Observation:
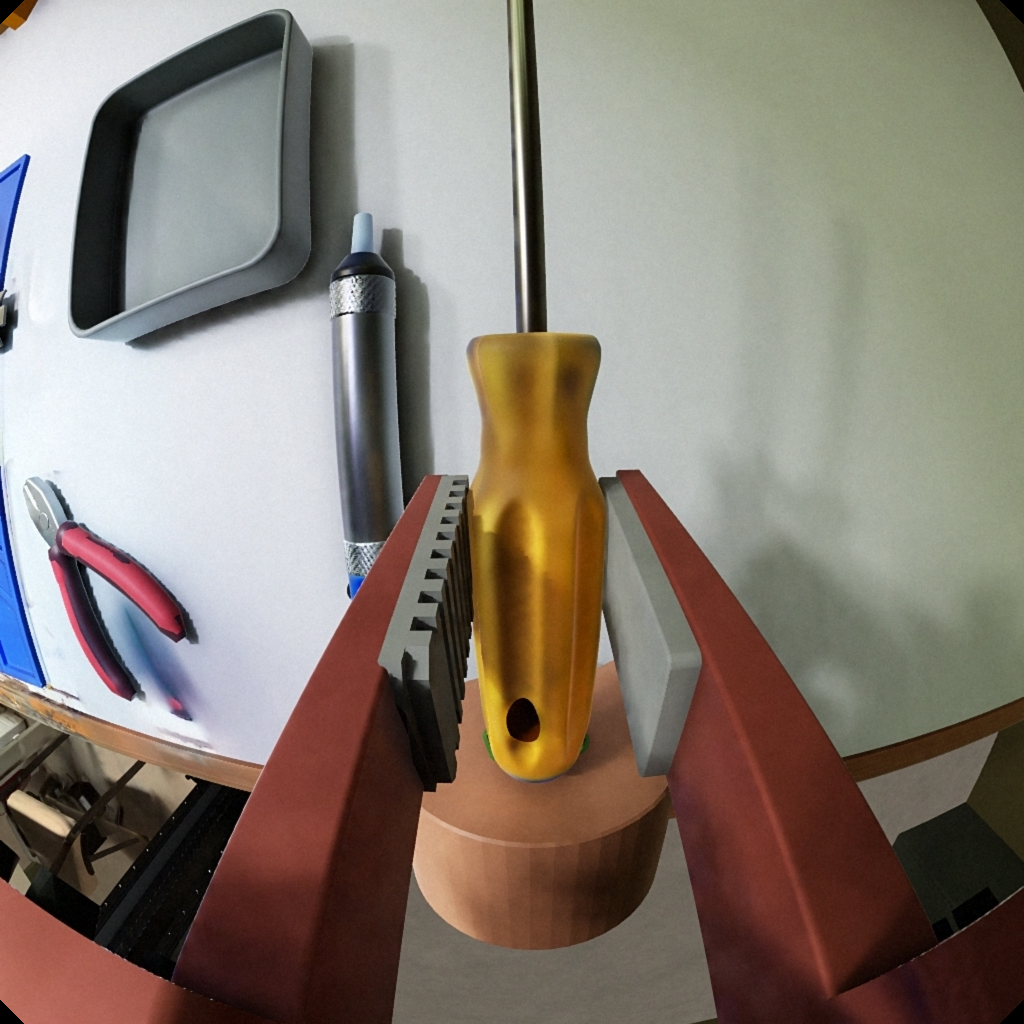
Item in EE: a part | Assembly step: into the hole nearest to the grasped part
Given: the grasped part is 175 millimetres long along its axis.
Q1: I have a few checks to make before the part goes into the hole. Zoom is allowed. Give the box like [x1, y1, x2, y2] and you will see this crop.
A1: [250, 390, 810, 950]
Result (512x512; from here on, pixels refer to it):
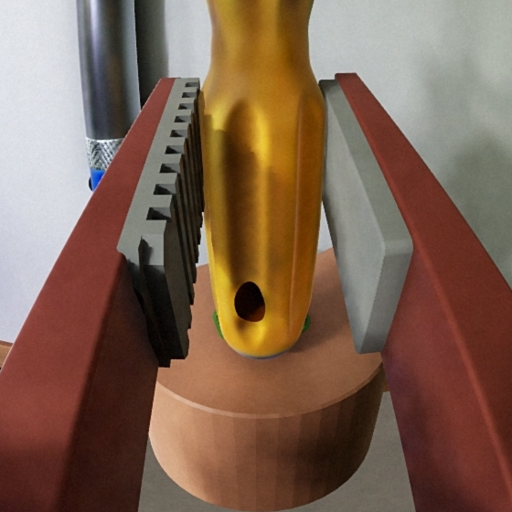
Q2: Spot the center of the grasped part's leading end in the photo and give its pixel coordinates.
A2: [261, 340]
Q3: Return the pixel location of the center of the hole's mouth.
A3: [261, 318]
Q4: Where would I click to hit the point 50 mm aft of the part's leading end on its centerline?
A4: [261, 121]
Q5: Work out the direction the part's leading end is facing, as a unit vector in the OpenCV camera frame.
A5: [0.03, 0.95, 0.31]
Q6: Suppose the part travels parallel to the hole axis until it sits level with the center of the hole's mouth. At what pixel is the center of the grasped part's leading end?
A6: [261, 350]
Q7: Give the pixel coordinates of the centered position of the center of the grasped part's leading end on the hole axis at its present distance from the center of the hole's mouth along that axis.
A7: [261, 308]
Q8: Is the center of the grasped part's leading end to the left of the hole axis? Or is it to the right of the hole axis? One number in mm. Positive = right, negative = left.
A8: 0
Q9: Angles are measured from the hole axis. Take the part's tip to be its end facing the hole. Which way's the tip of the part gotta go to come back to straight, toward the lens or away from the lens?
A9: Toward
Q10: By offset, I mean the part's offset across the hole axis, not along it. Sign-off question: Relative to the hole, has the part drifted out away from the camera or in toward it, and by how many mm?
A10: In toward the camera, 12 mm
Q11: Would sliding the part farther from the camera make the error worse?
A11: No
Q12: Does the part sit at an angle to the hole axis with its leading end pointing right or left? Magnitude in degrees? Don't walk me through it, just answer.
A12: 0°
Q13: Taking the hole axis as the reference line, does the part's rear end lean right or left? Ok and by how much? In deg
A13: 0°
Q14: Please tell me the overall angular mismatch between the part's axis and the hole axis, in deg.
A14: 7°
